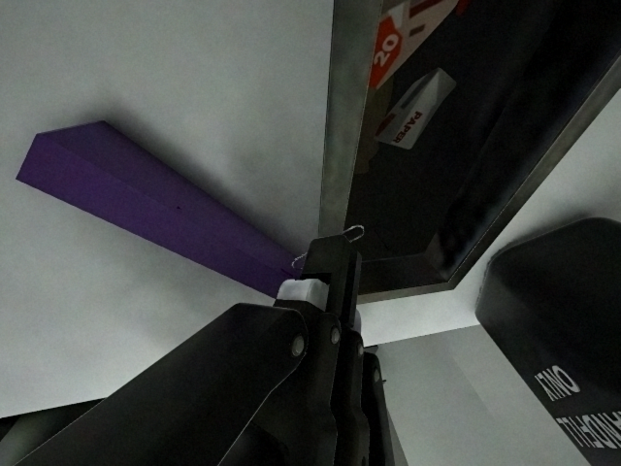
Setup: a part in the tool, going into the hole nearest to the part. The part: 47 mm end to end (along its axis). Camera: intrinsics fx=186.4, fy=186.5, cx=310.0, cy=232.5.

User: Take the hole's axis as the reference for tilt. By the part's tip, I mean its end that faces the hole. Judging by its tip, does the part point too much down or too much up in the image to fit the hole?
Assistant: up
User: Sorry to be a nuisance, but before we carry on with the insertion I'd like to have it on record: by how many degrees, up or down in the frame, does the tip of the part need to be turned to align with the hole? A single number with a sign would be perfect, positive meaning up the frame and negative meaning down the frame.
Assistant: -6°
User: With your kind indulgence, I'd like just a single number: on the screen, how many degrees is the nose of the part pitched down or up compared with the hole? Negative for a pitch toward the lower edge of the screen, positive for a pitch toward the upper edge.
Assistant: +6°
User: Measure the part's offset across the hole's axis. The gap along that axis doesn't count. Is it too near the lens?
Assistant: Yes
